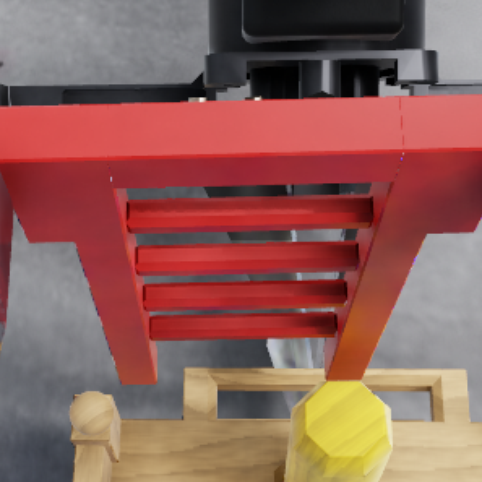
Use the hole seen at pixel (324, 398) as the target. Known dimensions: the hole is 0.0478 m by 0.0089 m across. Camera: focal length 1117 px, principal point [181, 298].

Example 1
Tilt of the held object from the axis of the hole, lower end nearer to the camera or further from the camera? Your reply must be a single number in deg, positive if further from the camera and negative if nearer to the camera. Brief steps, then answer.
If it were straight, the held object would be seen about 19° from end-on
It's seen about 16° from end-on
Its tail end leans 19 - 16 = 3° nearer to the camera, so its lower end points further from the camera
So: +3

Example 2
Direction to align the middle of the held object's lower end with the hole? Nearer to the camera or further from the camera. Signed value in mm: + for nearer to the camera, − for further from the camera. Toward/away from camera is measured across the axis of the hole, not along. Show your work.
Lower end at [240, 371], hole at [324, 398]
Gap along the axis ≈ 27.4 mm
Pushed straight in, it lands at [241, 413]
Its miss has a component of 22.2 px nearer to the camera
Scale that way ≈ 4.38 px/mm
Offset = 22.2 / 4.38 = 5.1 mm
So: -5.1

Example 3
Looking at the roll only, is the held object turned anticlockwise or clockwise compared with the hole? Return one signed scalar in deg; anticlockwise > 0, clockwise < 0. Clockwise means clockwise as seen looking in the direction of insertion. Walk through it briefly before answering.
Across its lower end, its midline runs from [128, 374] to [352, 369]
Matched to the hole, that would run from [128, 370] to [352, 373]
So it's rolled about 2° anticlockwise
So: +2

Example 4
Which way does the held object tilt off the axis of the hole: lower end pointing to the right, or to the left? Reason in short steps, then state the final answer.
Lower end at [240, 371]
50 mm back along its center line: [245, 284]
If it were straight, that would be at [236, 265]
The difference has a component of 10.3 px to the right
At about 6.49 px/mm, that's 10.3 / 6.49 = 1.6 mm
Its tail end leans asin(1.6 / 50) = 2° that way, so its lower end points to the left
So: left
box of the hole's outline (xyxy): [209, 375, 439, 421]
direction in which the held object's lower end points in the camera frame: [0.03, 0.33, 0.94]
